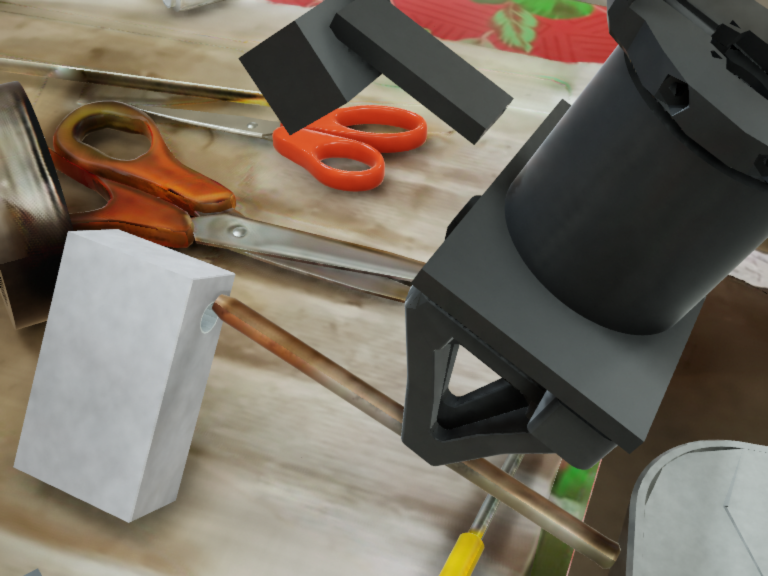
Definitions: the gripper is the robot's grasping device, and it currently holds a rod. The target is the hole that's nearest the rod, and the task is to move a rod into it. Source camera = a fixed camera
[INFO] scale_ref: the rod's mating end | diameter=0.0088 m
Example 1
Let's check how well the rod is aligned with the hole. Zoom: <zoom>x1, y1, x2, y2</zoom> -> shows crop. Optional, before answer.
<zoom>180, 230, 320, 370</zoom>
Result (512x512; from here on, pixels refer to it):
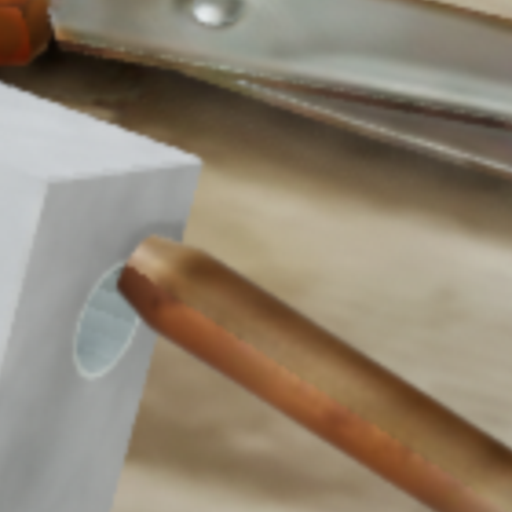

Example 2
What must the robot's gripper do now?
Swing the rod's back end 11.2° up in the image and 12.3° towards the camera, pivoting on its leading end. Move the rod 5.8 mm down in the image and 5.2 mm away from the camera. Then guide it straight in.
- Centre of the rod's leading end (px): [136, 263]
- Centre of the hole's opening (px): [109, 319]
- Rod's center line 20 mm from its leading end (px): [314, 378]
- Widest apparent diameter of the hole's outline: 114 px
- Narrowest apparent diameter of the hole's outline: 52 px
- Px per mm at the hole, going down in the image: 10.7
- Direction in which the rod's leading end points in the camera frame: [-0.84, -0.53, 0.13]
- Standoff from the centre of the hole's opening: 3.0 mm
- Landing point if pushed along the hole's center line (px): [108, 252]
